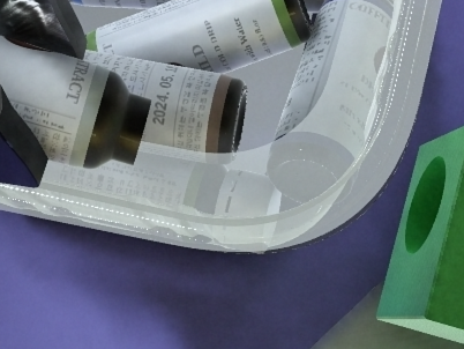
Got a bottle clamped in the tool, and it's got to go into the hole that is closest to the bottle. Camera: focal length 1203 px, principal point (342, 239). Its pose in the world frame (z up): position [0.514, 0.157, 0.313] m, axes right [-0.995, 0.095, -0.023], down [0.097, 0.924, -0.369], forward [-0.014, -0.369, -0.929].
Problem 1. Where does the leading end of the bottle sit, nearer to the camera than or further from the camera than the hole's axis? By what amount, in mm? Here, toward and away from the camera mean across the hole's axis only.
further, 0.1 mm

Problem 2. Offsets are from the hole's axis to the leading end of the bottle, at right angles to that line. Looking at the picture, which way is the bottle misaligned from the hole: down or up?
Down

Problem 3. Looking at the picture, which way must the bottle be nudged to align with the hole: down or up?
Up

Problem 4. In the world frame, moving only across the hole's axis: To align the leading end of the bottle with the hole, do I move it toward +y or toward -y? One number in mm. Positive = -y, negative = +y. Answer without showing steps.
2.6

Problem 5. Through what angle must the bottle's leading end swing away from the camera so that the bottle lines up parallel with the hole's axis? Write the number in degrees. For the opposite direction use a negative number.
1

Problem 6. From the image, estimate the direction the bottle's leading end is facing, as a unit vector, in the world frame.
[-0.91, 0.26, -0.31]

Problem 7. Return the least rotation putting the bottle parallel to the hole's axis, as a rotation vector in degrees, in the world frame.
[0, -1, 0]

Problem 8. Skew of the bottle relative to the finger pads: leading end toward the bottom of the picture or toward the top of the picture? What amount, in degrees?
0 degrees

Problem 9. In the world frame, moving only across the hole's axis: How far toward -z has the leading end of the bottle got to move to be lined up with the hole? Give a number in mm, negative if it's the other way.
-1.4

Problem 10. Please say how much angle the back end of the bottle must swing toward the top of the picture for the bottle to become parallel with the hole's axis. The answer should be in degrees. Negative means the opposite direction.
1
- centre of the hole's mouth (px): (424, 204)
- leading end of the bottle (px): (142, 132)
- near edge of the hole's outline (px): (439, 209)
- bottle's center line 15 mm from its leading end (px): (78, 113)
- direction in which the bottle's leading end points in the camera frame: [0.94, 0.27, 0.21]
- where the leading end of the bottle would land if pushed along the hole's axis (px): (420, 217)
